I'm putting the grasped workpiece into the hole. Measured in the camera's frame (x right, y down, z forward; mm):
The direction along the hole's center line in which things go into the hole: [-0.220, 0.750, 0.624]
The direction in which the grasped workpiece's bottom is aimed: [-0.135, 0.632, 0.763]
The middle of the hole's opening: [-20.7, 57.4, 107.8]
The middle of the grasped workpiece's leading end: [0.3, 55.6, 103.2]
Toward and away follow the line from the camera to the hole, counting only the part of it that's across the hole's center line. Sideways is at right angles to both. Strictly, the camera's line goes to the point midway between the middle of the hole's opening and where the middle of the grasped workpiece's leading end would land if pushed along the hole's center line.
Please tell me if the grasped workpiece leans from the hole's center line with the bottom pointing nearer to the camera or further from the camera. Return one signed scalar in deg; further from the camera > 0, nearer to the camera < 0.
12
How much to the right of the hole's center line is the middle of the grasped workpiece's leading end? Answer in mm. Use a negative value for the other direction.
19.2
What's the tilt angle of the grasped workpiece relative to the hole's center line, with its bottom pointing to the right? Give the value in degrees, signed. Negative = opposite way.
1
